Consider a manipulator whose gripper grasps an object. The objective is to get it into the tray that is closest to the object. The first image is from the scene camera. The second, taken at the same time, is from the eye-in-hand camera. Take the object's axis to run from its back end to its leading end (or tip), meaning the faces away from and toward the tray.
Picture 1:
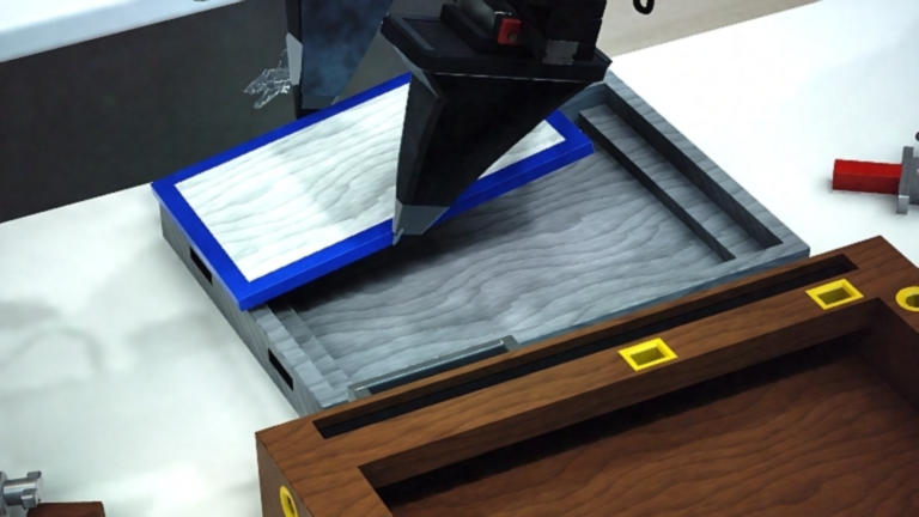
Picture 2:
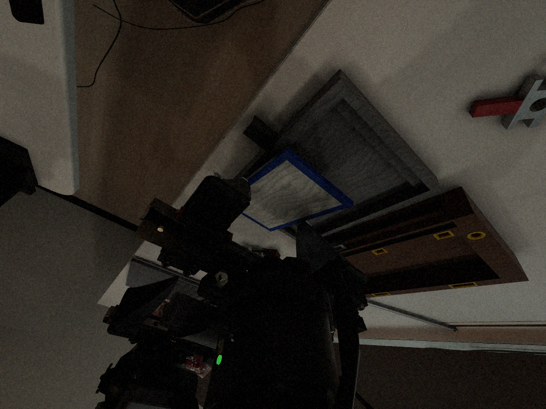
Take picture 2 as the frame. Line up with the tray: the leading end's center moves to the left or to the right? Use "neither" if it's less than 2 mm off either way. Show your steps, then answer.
Leading end at (277, 199), tray at (316, 194)
Gap along the axis ≈ 10.3 mm
Pushed straight in, it lands at (279, 191)
Its miss has a component of 36.8 px to the left
Scale that way ≈ 1.04 px/mm
Offset = 36.8 / 1.04 = 35.4 mm
Answer: Right

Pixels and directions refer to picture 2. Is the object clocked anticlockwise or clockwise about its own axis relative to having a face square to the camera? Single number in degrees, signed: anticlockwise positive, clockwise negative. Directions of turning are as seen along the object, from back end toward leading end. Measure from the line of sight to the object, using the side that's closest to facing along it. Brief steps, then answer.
Across its leading end, its midline runs from (246, 177) to (304, 217)
Square to the camera, that would run from (241, 186) to (312, 211)
So it's rolled about 27° clockwise
Answer: -27

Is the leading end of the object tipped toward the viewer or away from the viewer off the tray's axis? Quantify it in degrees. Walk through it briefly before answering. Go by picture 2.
Leading end at (277, 199)
10 mm back along its center line: (274, 207)
If it were straight, that would be at (275, 207)
The difference has a component of 0.8 px away from the viewer
At about 0.66 px/mm, that's 0.8 / 0.66 = 1.2 mm
Its back end leans asin(1.2 / 10) = 7° that way, so its leading end points toward the viewer
Answer: Toward, 7°

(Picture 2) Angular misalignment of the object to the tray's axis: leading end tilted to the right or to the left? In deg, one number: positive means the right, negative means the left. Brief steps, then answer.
Leading end at (277, 199)
10 mm back along its center line: (274, 207)
If it were straight, that would be at (275, 207)
The difference has a component of 1.1 px to the left
At about 1.07 px/mm, that's 1.1 / 1.07 = 1.0 mm
Its back end leans asin(1.0 / 10) = 6° that way, so its leading end points to the right
Answer: 6

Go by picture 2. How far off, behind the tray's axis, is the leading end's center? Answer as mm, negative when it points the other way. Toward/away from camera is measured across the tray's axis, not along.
3.9
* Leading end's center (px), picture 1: (370, 175)
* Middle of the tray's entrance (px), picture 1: (480, 223)
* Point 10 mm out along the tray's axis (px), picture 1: (480, 195)
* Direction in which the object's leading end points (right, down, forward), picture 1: [0.17, 0.77, 0.61]
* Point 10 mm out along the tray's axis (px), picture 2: (315, 202)
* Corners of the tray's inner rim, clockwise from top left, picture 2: (231, 198), (342, 96), (431, 190), (303, 242)
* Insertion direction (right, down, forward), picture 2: [0.20, -0.76, 0.62]
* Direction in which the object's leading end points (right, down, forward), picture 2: [0.30, -0.81, 0.50]
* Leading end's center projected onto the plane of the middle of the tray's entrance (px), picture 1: (372, 203)

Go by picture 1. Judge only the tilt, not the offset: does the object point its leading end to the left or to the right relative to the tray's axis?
Right

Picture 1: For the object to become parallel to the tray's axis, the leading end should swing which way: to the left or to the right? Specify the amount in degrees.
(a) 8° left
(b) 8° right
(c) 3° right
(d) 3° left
a
